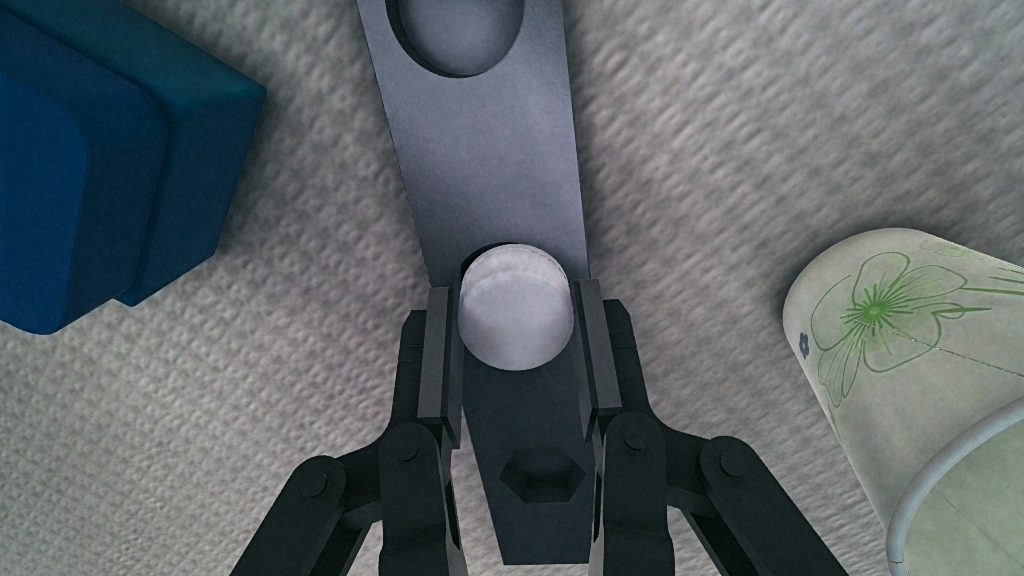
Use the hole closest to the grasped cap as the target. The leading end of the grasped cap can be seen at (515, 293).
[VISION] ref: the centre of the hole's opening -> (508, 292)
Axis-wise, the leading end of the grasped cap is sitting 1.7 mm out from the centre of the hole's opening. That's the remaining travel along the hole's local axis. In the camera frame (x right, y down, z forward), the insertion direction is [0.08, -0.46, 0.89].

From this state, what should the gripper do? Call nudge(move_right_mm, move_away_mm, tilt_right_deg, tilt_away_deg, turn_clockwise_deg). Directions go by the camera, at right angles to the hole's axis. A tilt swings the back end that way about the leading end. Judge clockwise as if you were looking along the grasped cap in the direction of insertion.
nudge(-2.1, 1.1, -5, 1, 0)
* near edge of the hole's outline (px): (517, 243)
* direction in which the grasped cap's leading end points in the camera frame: [-0.01, -0.45, 0.89]
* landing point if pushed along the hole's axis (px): (515, 291)
